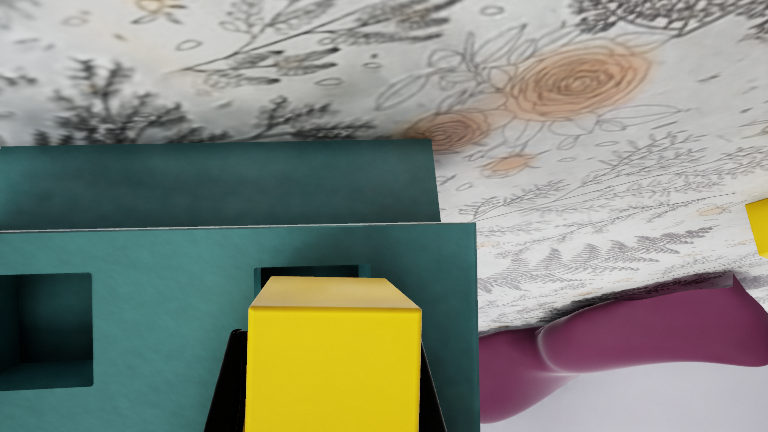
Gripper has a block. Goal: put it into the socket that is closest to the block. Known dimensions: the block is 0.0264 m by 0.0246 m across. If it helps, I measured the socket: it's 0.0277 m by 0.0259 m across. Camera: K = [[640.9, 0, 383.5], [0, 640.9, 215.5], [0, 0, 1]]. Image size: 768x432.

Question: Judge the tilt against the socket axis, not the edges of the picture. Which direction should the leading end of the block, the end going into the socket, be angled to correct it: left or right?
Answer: left
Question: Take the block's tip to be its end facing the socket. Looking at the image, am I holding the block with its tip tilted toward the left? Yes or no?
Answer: No
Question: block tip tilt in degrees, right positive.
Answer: 2
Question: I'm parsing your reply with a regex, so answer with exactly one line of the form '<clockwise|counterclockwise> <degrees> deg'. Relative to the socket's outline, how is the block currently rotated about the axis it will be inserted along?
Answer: clockwise 3 deg
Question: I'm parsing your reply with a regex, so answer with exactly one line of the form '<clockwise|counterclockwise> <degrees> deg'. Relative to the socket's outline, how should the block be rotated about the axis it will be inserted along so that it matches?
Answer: counterclockwise 3 deg
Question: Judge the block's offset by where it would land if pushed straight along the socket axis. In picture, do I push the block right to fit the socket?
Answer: No
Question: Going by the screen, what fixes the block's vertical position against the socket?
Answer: Bring it higher
